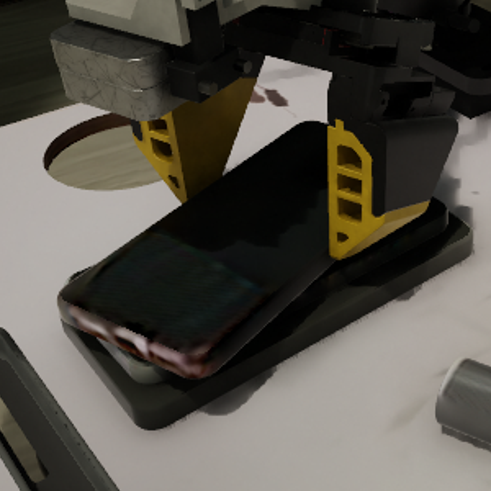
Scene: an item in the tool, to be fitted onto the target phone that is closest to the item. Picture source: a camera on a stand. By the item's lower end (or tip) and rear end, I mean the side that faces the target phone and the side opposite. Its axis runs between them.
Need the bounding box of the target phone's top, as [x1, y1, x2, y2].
[55, 147, 455, 374]

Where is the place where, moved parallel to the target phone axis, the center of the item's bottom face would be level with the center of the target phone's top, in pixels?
(265, 242)

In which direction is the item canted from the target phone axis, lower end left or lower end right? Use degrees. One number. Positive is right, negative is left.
-0.2

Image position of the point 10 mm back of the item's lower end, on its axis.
(262, 216)

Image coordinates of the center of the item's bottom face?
(264, 236)

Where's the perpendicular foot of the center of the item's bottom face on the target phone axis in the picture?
(266, 235)

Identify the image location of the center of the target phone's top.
(267, 242)

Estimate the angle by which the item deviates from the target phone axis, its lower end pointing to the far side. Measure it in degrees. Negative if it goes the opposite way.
-1.0

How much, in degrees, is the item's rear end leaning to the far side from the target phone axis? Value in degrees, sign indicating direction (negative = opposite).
+1.0

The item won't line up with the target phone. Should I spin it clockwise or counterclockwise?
Spin it 19.1° clockwise.

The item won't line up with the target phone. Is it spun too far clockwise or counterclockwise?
It's spun 19.1° too far counterclockwise.
